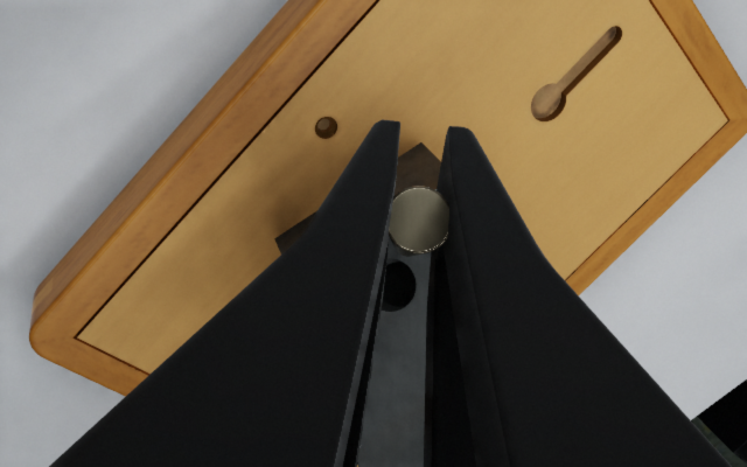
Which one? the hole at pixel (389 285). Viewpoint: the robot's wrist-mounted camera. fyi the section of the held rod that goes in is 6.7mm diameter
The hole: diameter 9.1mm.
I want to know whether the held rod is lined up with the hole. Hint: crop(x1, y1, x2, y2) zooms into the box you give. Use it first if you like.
crop(300, 130, 530, 360)
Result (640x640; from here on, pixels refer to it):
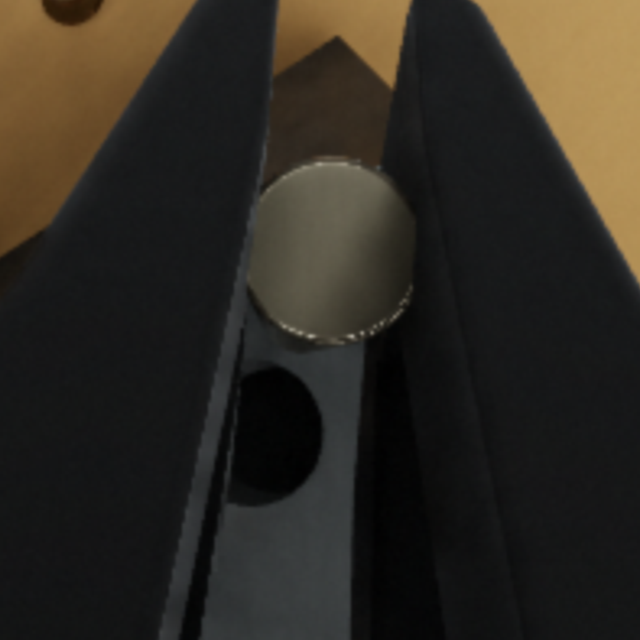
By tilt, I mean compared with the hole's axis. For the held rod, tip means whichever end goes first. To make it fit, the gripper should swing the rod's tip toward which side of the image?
Right
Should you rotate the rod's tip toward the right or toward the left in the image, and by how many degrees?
Toward the right, 4.9°
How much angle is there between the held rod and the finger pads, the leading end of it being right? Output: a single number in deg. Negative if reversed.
0.6
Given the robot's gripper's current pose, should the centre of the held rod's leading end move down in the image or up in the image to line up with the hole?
Down
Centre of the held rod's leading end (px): [301, 311]
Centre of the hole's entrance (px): [249, 432]
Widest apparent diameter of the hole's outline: 149 px
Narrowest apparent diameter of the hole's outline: 145 px
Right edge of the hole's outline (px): [324, 432]
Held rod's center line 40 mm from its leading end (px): [331, 250]
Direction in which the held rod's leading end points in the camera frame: [0.02, 0.07, 1.00]
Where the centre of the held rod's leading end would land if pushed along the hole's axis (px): [304, 314]
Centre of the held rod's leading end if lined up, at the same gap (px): [245, 432]
